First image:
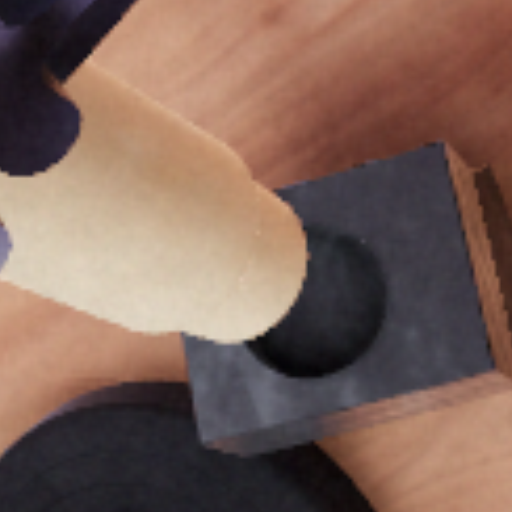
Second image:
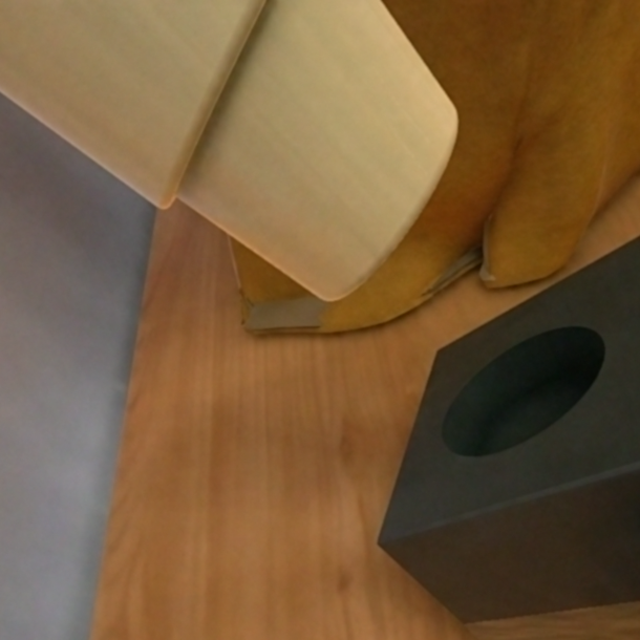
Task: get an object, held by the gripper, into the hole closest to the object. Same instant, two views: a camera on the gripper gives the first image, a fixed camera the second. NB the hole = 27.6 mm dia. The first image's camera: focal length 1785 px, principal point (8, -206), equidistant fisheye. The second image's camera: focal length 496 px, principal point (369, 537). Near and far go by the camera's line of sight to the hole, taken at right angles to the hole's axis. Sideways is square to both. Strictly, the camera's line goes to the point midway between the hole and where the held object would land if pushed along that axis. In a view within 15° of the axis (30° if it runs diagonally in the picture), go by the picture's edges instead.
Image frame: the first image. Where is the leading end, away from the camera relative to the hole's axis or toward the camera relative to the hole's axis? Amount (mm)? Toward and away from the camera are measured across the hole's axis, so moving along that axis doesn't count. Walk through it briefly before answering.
The first image: leading end at (241, 267), hole at (310, 301)
The second image: leading end at (385, 215), hole at (515, 390)
Let g be the gap along the axis, d the offset away from the first image's camera, and s the offset downward in the first image
s ≈ 0.7 mm
In the first image it looks 12.3 mm out along the axis: 0.33 g + 0.95 d = 12.3
In the second image it looks 27.1 mm out along the axis: 0.87 g - 0.21 d - 0.44 s = 27.1
Solving: g = 31.9 mm, d = 1.8 mm
So: 1.8 mm away
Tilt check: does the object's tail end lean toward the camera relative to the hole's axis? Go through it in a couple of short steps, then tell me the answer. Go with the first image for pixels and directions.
Leading end at (241, 267)
30 mm back along its center line: (136, 216)
If it were straight, that would be at (175, 230)
The difference has a component of 42.7 px away from the camera
At about 6.25 px/mm, that's 42.7 / 6.25 = 6.8 mm
Its tail end leans asin(6.8 / 30) = 13° that way, so its leading end points toward the camera
So: no
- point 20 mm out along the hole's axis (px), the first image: (276, 281)
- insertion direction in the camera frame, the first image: [0.43, 0.41, 0.80]
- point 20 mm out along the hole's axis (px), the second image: (445, 284)
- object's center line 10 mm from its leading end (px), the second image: (320, 151)
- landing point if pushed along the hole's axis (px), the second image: (509, 400)
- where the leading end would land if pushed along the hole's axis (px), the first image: (298, 299)
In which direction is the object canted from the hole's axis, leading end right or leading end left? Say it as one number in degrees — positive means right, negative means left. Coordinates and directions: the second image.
11
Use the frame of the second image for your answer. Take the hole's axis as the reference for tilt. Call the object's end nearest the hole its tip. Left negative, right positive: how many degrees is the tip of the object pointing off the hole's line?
11°
